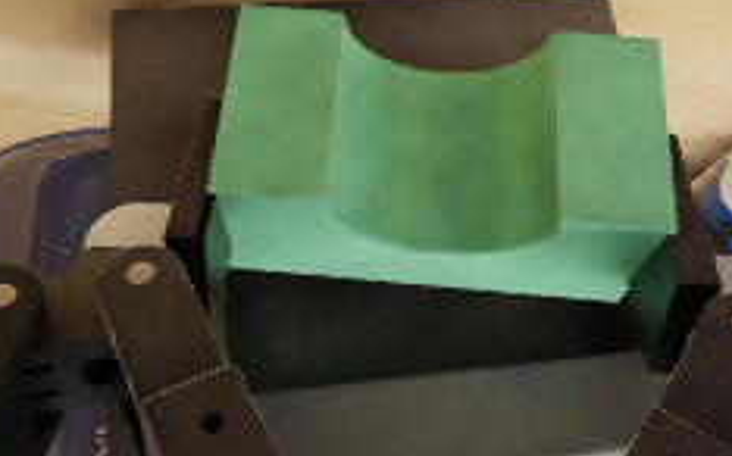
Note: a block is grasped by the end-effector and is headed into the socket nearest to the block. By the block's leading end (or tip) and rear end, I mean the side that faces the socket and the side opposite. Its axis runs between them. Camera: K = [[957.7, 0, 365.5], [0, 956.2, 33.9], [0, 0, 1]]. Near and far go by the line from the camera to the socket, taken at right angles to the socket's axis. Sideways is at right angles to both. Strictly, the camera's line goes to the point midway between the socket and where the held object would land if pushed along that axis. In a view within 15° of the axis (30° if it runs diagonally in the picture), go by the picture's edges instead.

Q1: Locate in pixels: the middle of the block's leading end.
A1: (427, 195)

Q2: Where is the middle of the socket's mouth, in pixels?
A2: (425, 264)

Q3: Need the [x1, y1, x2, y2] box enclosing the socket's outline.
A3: [217, 153, 643, 396]

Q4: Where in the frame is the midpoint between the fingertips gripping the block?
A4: (436, 121)

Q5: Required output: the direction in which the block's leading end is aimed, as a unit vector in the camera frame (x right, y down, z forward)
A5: [-0.03, 0.53, 0.85]

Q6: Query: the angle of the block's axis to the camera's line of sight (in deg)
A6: 23

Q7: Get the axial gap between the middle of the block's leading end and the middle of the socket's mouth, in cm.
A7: 0.57

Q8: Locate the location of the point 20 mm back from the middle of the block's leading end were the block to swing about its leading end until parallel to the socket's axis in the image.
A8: (444, 152)

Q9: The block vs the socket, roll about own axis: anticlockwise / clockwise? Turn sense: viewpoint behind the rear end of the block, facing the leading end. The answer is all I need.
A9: clockwise

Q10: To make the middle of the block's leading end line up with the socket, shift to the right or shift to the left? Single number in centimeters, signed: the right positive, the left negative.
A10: 0.50

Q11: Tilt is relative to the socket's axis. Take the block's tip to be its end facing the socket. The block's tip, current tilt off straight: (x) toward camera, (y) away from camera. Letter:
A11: y

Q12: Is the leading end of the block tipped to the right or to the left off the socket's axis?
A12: right

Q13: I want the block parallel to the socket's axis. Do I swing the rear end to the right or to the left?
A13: right

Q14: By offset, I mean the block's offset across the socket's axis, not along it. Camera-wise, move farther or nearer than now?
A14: Nearer

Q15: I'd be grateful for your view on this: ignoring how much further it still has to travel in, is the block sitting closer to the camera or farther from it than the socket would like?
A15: farther
